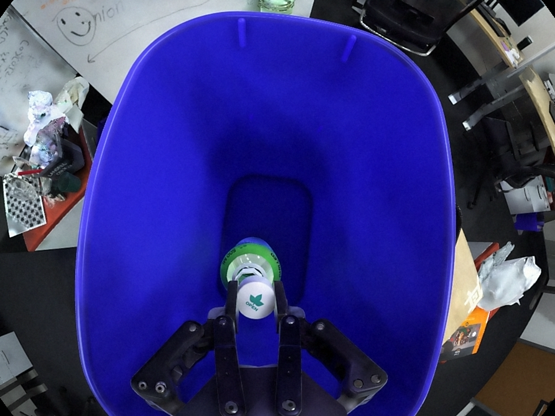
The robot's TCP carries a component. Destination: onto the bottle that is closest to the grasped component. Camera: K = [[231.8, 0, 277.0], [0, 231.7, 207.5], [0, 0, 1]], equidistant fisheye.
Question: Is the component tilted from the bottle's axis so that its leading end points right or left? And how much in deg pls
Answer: left, 1 degree
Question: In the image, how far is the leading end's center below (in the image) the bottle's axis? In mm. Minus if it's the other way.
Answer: 5
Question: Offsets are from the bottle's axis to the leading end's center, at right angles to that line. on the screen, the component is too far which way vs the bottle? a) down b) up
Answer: a
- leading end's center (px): (255, 292)
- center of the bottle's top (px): (248, 285)
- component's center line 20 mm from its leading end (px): (256, 300)
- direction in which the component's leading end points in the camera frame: [-0.10, 0.07, 0.99]
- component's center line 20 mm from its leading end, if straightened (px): (255, 300)
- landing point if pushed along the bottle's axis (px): (255, 291)
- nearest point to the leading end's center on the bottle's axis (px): (248, 286)
